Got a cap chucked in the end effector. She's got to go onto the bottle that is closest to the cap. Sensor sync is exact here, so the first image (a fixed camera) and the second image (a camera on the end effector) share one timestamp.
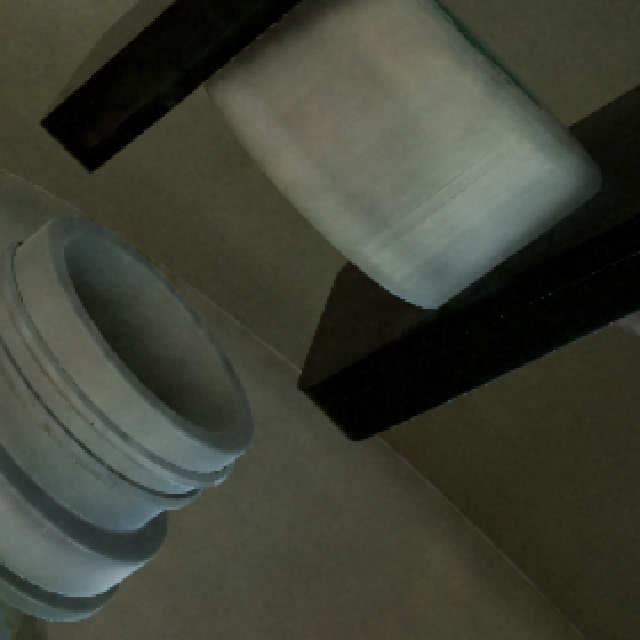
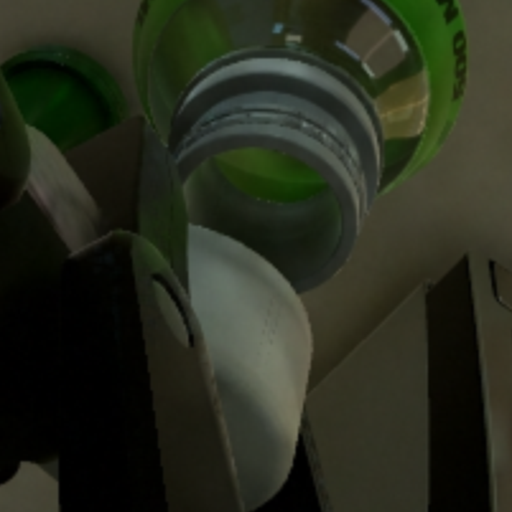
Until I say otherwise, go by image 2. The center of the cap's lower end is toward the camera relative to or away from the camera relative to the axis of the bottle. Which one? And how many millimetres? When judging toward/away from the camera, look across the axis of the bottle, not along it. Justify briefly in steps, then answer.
Image 2: leading end at (179, 326), bottle at (258, 222)
Image 1: leading end at (310, 174), bottle at (152, 326)
Let g be the gap along the axis, d the offset away from image 2's camera, and s the offset to the right in image 2
s ≈ -5.2 mm
In image 2 it looks 13.5 mm out along the axis: 0.57 g + 0.82 d + 0.04 s = 13.5
In image 1 it looks 19.0 mm out along the axis: 0.94 g + 0.15 d - 0.31 s = 19.0
Solving: g = 17.8 mm, d = 4.3 mm
Final answer: 4.3 mm away
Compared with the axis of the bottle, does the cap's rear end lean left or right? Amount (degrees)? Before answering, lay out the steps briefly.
Leading end at (179, 326)
10 mm back along its center line: (156, 391)
If it were straight, that would be at (157, 390)
The difference has a component of 0.5 px left
At about 9.81 px/mm, that's 0.5 / 9.81 = 0.1 mm
Its rear end leans asin(0.1 / 10) = 1° that way, so its leading end points right
Final answer: 1° left
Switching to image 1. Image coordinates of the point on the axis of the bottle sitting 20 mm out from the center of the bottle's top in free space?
(332, 184)
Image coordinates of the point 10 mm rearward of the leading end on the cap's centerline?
(403, 99)
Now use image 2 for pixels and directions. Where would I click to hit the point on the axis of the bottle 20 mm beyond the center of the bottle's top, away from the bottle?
(230, 325)
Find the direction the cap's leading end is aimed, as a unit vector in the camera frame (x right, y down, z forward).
[0.21, -0.63, 0.75]
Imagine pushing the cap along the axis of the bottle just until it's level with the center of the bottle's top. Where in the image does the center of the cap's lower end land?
(211, 236)
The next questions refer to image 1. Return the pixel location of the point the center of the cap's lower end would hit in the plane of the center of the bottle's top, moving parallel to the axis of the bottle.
(158, 296)
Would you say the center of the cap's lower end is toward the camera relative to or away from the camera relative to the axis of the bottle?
away
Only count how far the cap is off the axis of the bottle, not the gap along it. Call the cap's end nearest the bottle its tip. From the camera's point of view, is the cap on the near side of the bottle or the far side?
The far side.
